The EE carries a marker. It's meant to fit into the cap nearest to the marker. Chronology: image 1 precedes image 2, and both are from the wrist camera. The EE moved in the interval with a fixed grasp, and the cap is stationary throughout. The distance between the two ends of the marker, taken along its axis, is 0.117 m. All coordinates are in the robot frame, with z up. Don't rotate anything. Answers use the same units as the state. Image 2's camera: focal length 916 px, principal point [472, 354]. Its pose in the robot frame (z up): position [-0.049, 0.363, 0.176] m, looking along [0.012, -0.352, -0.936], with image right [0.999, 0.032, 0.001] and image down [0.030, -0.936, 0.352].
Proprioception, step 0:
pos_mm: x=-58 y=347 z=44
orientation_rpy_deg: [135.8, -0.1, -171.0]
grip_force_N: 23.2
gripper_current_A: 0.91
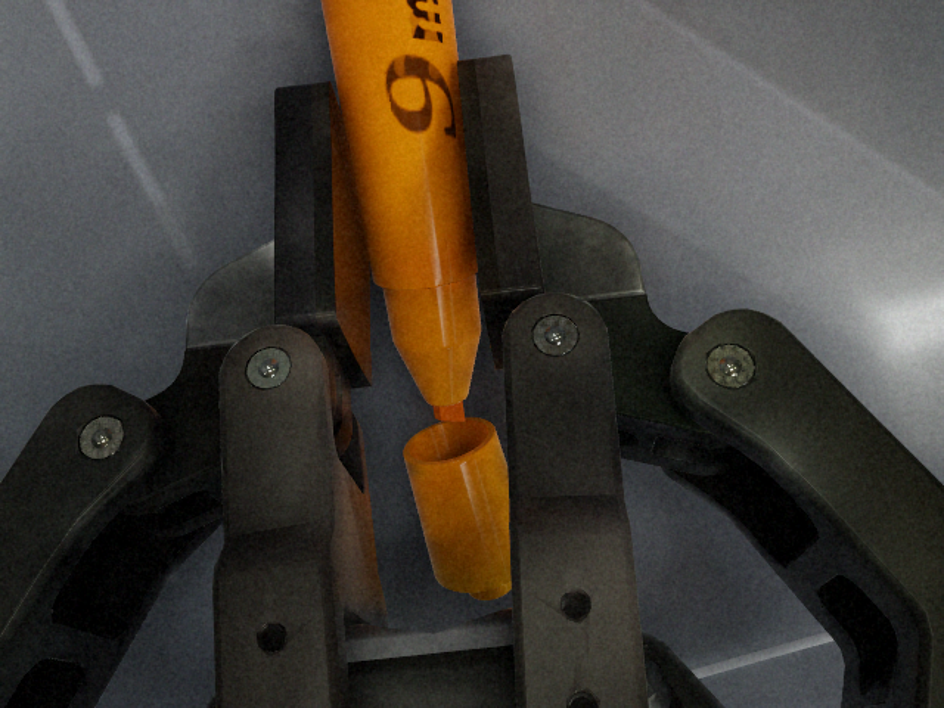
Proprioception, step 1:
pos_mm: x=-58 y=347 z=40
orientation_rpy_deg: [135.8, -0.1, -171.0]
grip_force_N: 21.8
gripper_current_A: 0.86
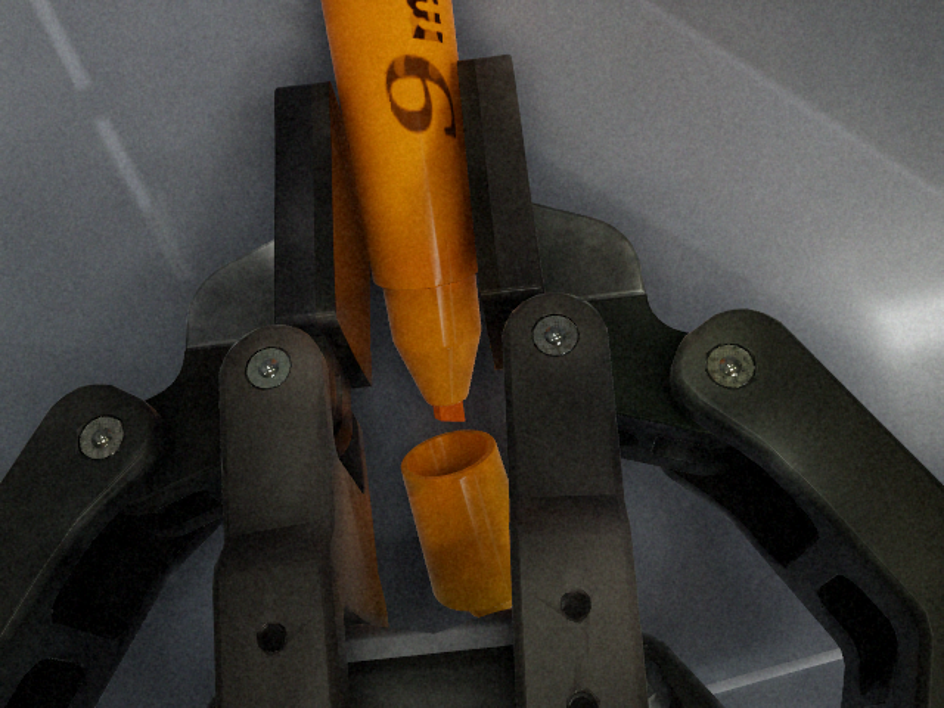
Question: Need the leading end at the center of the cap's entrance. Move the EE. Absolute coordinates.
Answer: x=-59 y=342 z=42
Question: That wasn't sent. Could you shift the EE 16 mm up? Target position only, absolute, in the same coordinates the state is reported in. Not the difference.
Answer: x=-58 y=347 z=56
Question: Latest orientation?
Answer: [135.8, -0.1, -171.0]
